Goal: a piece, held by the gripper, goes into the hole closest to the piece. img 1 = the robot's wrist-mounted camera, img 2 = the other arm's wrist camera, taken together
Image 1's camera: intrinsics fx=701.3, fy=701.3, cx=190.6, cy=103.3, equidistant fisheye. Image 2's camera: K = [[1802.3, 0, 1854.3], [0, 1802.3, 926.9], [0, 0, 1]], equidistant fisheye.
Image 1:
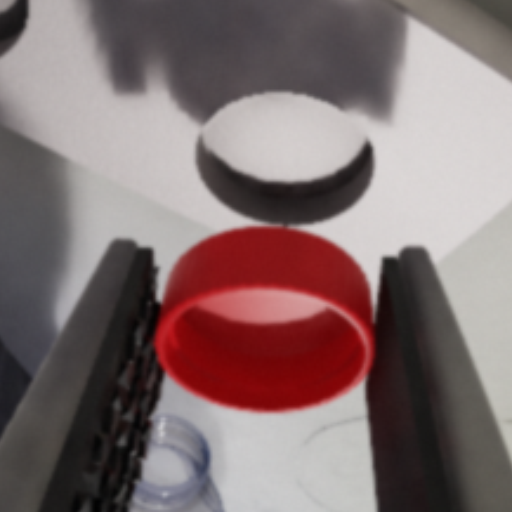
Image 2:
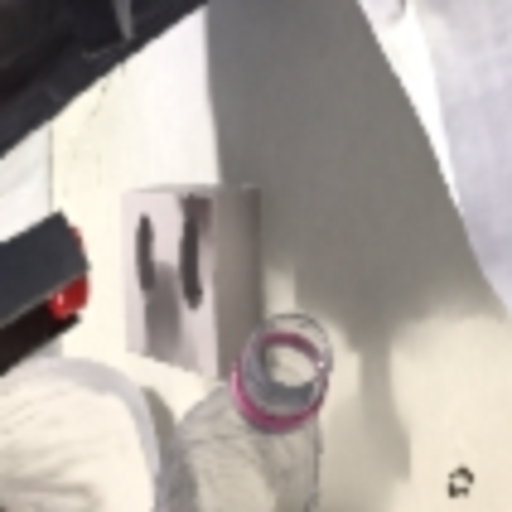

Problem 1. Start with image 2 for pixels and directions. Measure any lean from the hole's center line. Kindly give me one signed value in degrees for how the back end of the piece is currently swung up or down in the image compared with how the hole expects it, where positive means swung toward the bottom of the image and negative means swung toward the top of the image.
+5.5°

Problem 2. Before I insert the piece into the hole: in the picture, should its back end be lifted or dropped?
Lifted

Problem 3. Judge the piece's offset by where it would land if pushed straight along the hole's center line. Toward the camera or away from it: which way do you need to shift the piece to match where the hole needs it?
Toward

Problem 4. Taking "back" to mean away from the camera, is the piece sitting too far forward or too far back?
too far back

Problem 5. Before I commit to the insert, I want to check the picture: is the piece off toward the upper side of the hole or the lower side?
It's off toward the upper side in the picture.

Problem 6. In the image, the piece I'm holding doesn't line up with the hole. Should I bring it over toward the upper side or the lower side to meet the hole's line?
lower

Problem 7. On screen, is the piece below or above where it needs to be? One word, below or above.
above
